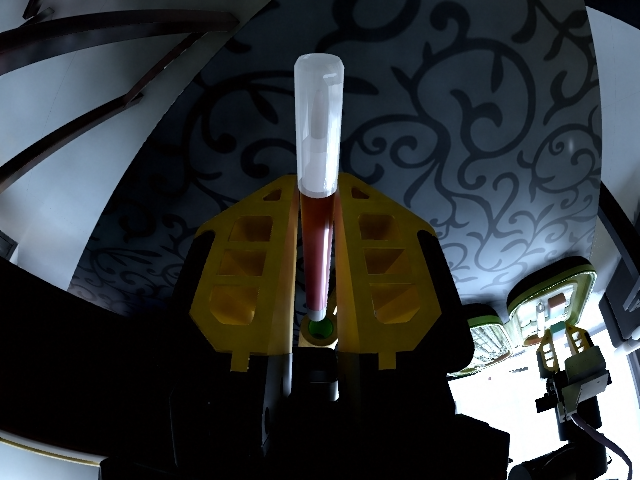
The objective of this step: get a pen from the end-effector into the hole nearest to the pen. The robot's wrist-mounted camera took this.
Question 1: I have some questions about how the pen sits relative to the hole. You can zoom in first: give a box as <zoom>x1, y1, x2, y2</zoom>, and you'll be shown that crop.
<zoom>280, 270, 380, 370</zoom>
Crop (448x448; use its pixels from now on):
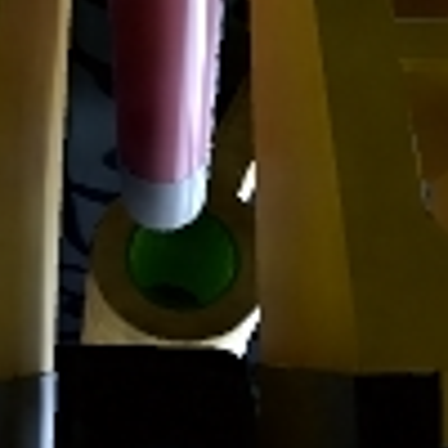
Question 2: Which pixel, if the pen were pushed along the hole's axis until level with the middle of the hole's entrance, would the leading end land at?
(150, 256)
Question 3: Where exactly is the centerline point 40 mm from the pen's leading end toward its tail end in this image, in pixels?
(164, 43)
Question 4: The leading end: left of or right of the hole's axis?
Left
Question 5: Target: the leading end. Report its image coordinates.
(162, 194)
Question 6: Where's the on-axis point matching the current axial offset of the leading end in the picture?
(198, 195)
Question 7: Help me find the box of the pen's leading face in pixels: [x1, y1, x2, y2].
[121, 157, 204, 233]
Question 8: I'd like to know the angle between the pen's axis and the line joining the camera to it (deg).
24.3°
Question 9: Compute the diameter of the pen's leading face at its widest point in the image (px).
84 px
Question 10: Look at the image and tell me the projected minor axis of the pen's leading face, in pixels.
75 px
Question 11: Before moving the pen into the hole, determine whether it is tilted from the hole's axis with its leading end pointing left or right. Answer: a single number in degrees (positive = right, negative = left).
4.2
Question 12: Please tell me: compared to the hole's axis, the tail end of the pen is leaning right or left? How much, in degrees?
Left, 4.2°
